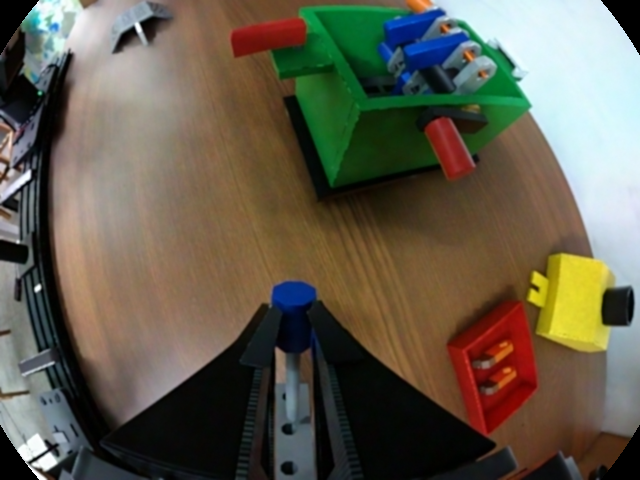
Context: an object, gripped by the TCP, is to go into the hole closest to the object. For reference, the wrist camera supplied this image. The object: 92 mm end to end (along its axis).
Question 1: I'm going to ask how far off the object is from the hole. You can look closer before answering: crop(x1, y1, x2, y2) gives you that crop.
crop(220, 360, 320, 460)
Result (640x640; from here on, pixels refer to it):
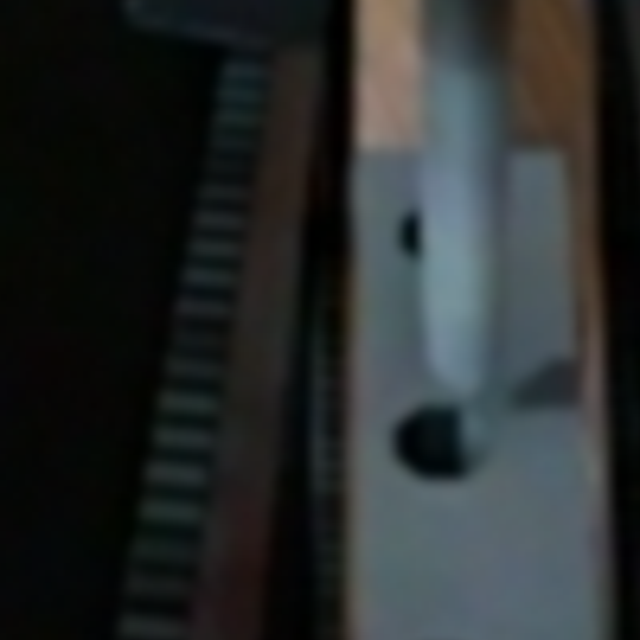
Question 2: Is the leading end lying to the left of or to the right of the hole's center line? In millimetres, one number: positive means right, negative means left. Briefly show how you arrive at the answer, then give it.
Leading end at (465, 388), hole at (441, 443)
Gap along the axis ≈ 4.7 mm
Pushed straight in, it lands at (465, 414)
Its miss has a component of 24.6 px right
Scale that way ≈ 10.91 px/mm
Offset = 24.6 / 10.91 = 2.3 mm
=> 2.3
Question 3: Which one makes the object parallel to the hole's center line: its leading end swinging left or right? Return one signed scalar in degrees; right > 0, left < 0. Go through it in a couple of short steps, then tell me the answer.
Leading end at (465, 388)
50 mm back along its center line: (466, 56)
If it were straight, that would be at (465, 6)
The difference has a component of 0.3 px left
At about 13.98 px/mm, that's 0.3 / 13.98 = 0.0 mm
Its back end leans asin(0.0 / 50) = 0° that way
=> 0
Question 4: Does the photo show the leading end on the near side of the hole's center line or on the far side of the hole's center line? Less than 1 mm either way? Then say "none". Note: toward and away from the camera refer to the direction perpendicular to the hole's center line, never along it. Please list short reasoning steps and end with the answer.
Leading end at (465, 388), hole at (441, 443)
Gap along the axis ≈ 4.7 mm
Pushed straight in, it lands at (465, 414)
Its miss has a component of 28.8 px to the far side
Scale that way ≈ 8.33 px/mm
Offset = 28.8 / 8.33 = 3.5 mm
=> far side
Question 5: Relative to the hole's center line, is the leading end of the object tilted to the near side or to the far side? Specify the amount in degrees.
6 degrees to the far side
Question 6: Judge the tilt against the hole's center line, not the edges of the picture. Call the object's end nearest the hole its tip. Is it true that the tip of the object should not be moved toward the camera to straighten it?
No
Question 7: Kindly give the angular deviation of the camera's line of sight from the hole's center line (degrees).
33
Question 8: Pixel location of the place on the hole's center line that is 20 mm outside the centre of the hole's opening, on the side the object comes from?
(438, 321)
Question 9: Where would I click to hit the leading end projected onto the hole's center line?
(440, 417)
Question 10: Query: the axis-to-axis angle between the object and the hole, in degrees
6
